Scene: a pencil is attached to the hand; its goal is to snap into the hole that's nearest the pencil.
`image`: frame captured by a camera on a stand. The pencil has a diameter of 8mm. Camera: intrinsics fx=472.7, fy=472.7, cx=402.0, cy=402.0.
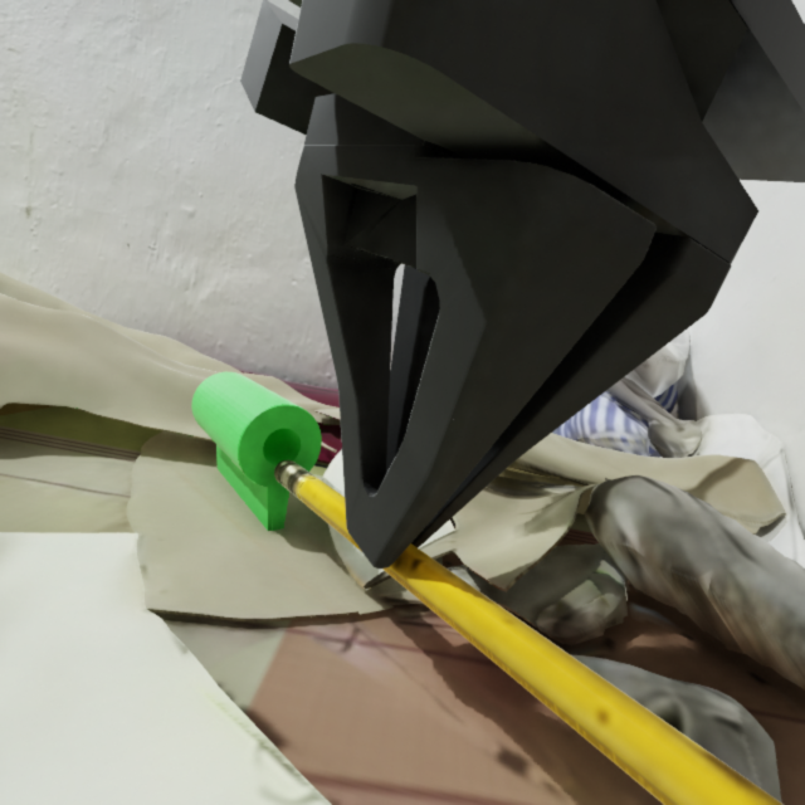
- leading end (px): (284, 470)
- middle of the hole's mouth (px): (282, 447)
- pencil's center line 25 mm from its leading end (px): (320, 497)
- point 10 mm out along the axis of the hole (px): (294, 456)
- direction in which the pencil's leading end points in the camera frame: [-0.59, -0.18, 0.79]
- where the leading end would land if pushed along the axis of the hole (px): (281, 467)
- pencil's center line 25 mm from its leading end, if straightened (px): (319, 500)
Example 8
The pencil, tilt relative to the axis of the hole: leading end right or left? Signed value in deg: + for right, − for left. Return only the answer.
-1
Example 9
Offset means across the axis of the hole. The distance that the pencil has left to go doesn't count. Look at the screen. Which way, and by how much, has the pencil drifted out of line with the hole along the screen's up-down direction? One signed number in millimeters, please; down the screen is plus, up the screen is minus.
+7.0 mm
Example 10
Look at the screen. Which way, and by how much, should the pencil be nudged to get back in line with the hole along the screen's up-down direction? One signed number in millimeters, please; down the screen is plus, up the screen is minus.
-7.0 mm
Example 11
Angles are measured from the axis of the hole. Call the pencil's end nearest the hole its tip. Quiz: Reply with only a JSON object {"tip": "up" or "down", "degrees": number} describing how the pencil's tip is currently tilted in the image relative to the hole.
{"tip": "down", "degrees": 2}
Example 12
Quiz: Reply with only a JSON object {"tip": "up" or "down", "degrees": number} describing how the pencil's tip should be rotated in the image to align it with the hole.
{"tip": "up", "degrees": 2}
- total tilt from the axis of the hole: 2°
